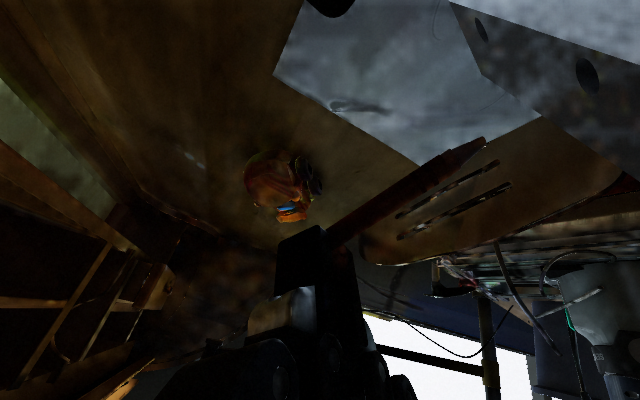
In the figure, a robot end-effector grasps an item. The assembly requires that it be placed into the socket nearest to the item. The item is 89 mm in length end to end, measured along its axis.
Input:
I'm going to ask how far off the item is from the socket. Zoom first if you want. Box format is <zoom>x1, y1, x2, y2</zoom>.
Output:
<zoom>300, 0, 640, 340</zoom>
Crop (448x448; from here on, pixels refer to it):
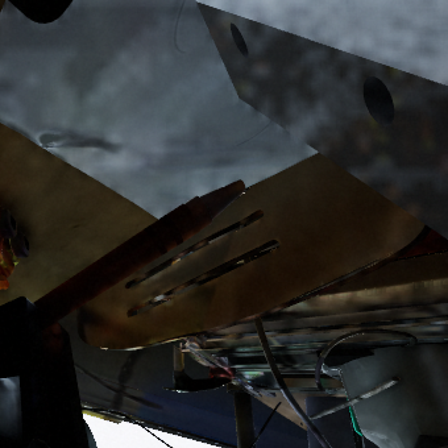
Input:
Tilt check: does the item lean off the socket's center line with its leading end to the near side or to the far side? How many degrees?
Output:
far side, 13 degrees
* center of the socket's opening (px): (378, 102)
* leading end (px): (243, 184)
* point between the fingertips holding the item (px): (21, 326)
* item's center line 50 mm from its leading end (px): (82, 288)
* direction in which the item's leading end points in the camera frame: [0.79, -0.56, -0.26]
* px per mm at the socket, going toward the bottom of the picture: 4.7
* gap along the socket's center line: 29 mm
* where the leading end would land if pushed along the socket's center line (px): (378, 101)
